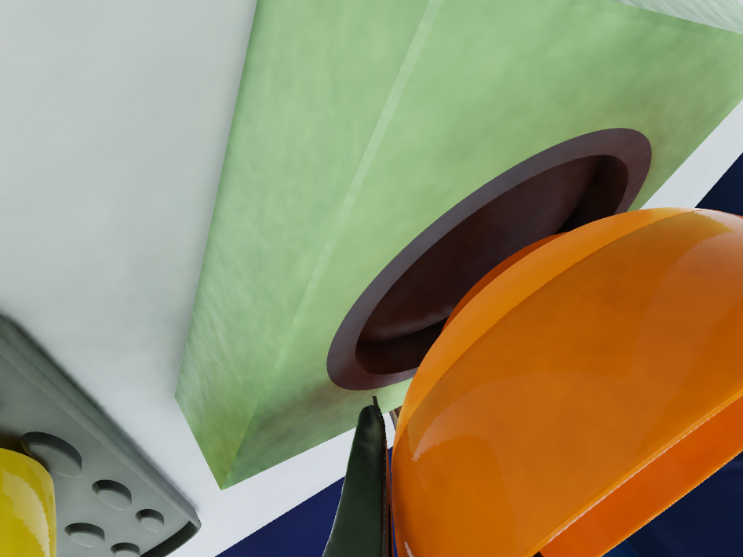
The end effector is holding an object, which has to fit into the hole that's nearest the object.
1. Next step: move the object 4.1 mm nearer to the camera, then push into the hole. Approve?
Not yet. Swing the object's back end 12° further from the camera, pivoting on its leading end. Then make that move, and slide it straight in.
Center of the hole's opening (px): (498, 278)
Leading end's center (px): (524, 309)
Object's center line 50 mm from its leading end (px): (655, 472)
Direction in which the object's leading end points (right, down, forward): [-0.52, -0.70, 0.49]
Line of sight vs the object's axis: 64°
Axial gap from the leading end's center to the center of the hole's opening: 9.8 mm
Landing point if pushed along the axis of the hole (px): (502, 280)
